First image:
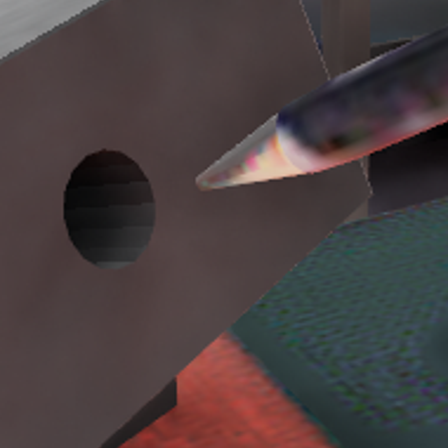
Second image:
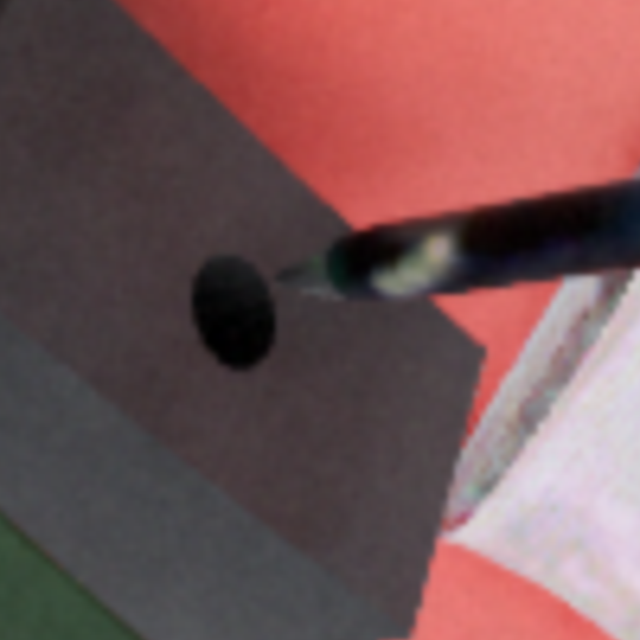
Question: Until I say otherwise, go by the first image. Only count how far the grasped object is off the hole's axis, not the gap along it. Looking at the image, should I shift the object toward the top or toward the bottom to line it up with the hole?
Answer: Shift it toward the bottom of the image.
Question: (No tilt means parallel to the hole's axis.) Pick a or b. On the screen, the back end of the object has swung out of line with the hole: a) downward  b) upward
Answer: b
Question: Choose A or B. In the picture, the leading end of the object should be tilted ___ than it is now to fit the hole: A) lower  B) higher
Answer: B
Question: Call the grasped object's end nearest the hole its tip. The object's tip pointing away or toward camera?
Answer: toward
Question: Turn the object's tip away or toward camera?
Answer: away
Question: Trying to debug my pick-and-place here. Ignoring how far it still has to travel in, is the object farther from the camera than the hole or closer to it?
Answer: Farther
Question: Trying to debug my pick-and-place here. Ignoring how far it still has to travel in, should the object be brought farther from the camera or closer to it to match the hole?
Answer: Closer
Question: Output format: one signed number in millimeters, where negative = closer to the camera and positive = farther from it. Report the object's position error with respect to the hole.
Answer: 3.2
